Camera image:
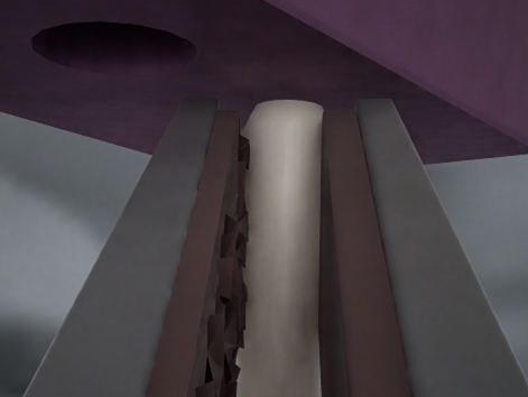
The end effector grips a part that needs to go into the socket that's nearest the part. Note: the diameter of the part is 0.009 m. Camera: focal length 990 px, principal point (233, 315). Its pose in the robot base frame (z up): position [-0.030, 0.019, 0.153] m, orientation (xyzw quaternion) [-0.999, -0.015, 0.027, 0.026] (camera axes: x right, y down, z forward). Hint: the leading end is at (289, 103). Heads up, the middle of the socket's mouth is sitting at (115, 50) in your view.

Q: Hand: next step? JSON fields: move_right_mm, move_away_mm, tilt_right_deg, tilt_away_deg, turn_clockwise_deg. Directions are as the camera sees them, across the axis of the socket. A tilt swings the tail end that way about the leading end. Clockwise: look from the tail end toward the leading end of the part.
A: {"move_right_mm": -16.3, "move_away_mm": -9.7, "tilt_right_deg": 0, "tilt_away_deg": -1, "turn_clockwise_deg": 0}
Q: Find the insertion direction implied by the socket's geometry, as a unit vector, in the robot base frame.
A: [0.00, 1.00, 0.00]
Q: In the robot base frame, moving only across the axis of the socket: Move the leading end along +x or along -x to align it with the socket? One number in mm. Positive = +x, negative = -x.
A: -15.4
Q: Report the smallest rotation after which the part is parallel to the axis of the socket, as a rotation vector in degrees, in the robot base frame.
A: [-1, 0, 0]
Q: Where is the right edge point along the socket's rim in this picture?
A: (200, 54)
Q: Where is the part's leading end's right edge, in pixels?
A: (328, 105)
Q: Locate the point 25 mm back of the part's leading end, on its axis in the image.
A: (280, 357)
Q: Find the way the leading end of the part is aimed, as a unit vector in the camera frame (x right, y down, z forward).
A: [0.03, -1.00, 0.03]
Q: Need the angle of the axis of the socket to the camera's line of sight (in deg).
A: 73°
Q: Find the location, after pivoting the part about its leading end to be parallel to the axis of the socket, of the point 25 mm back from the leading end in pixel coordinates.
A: (281, 357)
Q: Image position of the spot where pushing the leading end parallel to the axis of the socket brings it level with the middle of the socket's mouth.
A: (289, 88)
